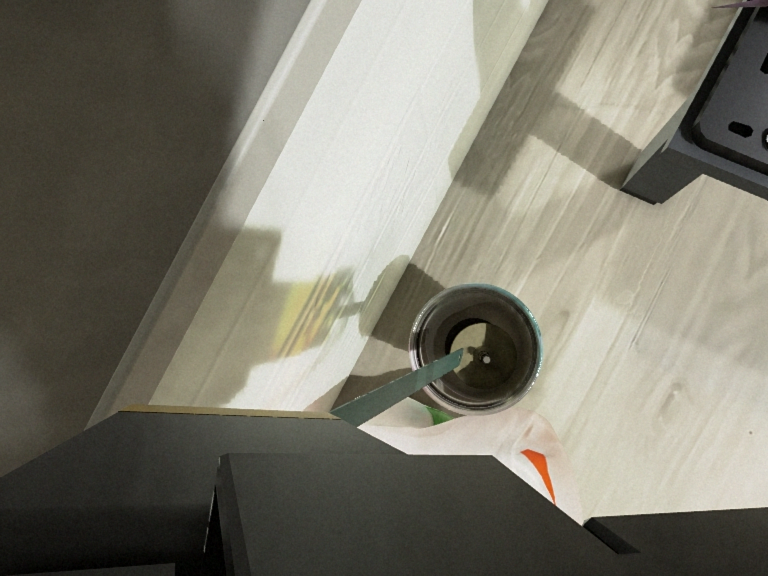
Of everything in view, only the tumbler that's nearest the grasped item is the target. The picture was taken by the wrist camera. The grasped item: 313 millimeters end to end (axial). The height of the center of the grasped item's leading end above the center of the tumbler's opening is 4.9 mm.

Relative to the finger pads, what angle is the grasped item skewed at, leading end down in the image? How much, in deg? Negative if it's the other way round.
0
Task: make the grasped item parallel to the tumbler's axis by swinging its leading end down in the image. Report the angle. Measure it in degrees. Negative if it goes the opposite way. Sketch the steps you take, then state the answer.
Leading end at (462, 354)
50 mm back along its center line: (442, 365)
If it were straight, that would be at (458, 358)
The difference has a component of 7.6 px down in the image
At about 1.69 px/mm, that's 7.6 / 1.69 = 4.5 mm
Its back end leans asin(4.5 / 50) = 5° that way, so its leading end points up in the image
So: 5
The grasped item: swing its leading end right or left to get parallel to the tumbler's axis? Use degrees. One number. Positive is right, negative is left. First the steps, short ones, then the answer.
Leading end at (462, 354)
50 mm back along its center line: (442, 365)
If it were straight, that would be at (458, 358)
The difference has a component of 16.7 px left
At about 1.69 px/mm, that's 16.7 / 1.69 = 9.9 mm
Its back end leans asin(9.9 / 50) = 11° that way, so its leading end points right
So: -11
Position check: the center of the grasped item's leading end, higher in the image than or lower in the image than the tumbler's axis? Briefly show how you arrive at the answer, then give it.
Leading end at (462, 354), tumbler at (474, 348)
Gap along the axis ≈ 4.9 mm
Pushed straight in, it lands at (462, 354)
Its miss has a component of 6.2 px down in the image
Scale that way ≈ 1.44 px/mm
Offset = 6.2 / 1.44 = 4.3 mm
So: lower
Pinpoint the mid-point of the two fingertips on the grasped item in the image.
(203, 506)
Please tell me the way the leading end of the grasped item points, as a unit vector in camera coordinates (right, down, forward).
[0.39, 0.00, 0.92]
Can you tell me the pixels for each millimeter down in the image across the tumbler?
1.4
